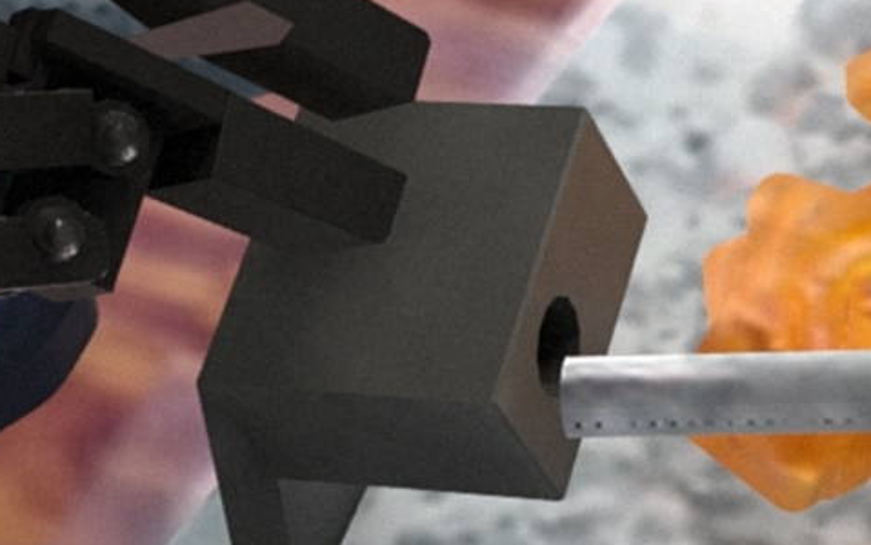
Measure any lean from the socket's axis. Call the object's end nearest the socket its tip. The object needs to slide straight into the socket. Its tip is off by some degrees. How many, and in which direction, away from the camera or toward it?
12 degrees, toward the camera.
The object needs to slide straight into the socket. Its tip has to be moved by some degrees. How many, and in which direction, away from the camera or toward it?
12 degrees, away from the camera.
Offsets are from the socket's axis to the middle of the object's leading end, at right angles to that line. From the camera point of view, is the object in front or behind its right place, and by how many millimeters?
In front, 8.4 mm
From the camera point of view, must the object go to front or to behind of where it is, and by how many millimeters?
To behind, 8.4 mm
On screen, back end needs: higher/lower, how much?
Lower, 5°
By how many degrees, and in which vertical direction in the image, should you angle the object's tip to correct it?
5° up
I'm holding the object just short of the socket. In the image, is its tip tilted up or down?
Down
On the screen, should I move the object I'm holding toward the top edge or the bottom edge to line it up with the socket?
top
